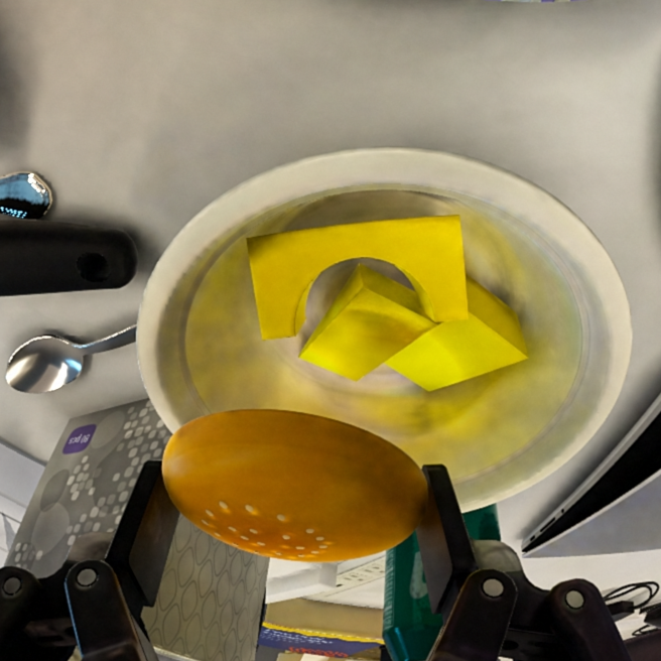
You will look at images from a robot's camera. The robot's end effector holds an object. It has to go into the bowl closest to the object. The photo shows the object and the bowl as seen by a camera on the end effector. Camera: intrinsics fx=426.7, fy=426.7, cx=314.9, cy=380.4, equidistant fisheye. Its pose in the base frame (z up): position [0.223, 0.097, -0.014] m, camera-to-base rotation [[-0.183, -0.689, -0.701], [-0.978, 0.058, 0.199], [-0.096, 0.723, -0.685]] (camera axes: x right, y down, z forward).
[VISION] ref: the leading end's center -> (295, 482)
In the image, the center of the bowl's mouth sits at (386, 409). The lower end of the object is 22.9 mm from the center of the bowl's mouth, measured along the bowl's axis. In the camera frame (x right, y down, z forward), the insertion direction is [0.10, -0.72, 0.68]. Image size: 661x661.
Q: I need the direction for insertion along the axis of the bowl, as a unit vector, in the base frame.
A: [0.00, 0.00, -1.00]

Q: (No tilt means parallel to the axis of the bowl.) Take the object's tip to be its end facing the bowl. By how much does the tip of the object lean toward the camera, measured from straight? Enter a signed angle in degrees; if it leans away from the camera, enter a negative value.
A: 4.8°

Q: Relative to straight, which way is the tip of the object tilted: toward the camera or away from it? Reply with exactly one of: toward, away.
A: toward

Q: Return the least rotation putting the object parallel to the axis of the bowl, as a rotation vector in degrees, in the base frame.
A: [1, 5, 0]

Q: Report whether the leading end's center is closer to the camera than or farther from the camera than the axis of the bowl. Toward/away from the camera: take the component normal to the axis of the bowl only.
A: Farther

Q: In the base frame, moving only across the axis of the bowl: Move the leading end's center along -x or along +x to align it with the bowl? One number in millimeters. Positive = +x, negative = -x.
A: 3.0

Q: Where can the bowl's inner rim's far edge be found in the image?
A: (366, 512)

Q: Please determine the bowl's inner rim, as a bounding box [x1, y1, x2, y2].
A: [159, 185, 608, 512]

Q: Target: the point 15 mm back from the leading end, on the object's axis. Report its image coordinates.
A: (288, 531)

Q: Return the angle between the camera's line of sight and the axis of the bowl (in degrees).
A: 50.2 degrees

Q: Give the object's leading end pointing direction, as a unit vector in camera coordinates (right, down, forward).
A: [0.10, -0.78, 0.62]

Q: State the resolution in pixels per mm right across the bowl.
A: 3.3

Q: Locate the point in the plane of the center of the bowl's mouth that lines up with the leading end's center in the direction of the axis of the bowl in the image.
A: (304, 419)
